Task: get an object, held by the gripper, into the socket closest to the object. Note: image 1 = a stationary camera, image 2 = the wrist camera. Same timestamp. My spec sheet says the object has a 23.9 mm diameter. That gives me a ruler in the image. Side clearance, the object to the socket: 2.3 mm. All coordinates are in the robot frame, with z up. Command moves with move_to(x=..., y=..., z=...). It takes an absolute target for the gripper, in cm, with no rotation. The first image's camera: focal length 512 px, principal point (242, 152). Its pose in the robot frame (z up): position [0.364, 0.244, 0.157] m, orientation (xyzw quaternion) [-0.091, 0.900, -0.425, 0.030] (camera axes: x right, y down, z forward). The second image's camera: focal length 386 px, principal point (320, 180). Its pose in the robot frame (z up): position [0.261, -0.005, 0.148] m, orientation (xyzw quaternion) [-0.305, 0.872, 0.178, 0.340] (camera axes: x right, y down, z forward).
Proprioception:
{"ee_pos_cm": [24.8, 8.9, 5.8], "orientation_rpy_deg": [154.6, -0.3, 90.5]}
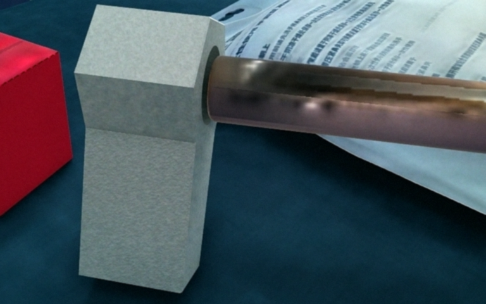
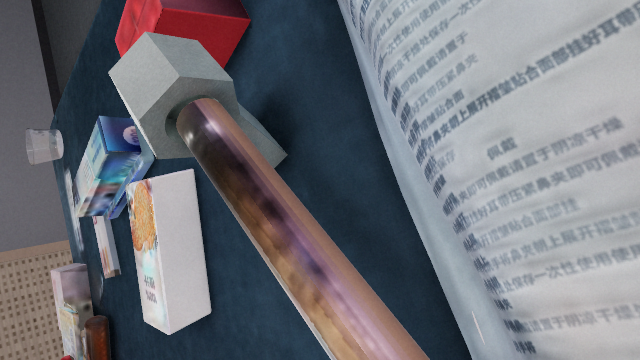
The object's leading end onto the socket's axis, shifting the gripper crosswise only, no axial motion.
move_to(x=24.8, y=9.1, z=6.0)

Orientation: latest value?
[154.6, -0.3, 90.5]
